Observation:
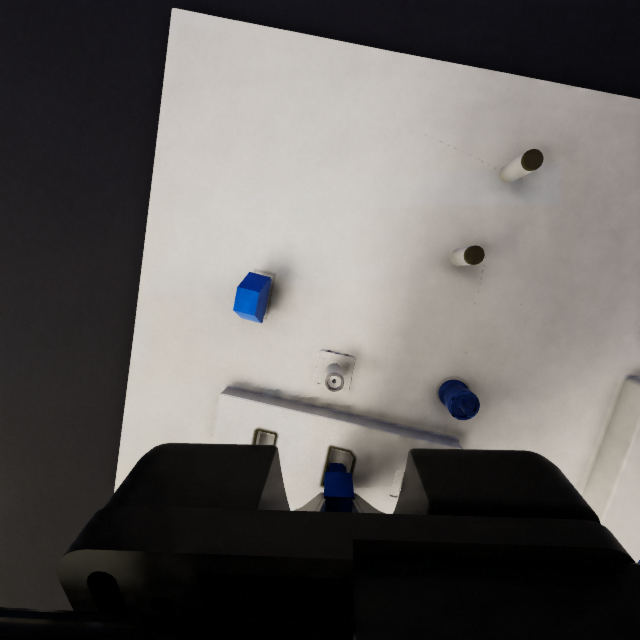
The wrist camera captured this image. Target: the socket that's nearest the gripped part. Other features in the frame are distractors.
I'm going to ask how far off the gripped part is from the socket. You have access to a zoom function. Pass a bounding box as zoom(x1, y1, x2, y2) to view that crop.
zoom(260, 410, 380, 530)
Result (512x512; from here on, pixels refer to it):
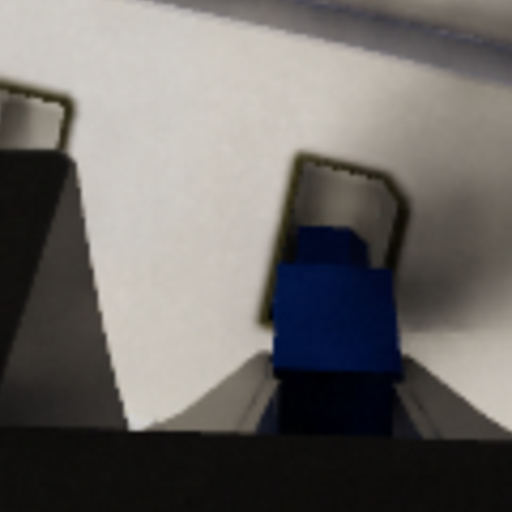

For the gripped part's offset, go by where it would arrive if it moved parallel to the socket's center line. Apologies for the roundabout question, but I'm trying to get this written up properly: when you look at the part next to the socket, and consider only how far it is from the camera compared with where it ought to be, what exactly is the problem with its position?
It's too far from the camera

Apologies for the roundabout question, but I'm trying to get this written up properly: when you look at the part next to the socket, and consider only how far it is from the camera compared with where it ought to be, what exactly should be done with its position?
Move it closer to the camera

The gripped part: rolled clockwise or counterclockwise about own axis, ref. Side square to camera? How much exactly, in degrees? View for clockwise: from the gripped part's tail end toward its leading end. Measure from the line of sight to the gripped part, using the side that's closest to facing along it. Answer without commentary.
1 degree clockwise

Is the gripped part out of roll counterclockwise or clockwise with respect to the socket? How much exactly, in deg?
11 degrees counterclockwise

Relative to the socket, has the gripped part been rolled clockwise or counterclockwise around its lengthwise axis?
counterclockwise

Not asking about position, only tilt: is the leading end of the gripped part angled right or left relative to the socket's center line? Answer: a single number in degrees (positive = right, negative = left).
-1

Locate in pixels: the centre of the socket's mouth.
[335, 253]

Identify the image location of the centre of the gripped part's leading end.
[332, 294]

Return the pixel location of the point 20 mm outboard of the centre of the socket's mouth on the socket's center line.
[334, 377]

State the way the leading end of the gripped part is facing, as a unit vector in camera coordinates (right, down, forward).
[0.04, -0.16, 0.99]

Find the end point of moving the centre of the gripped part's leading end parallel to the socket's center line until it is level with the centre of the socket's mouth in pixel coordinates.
[332, 292]
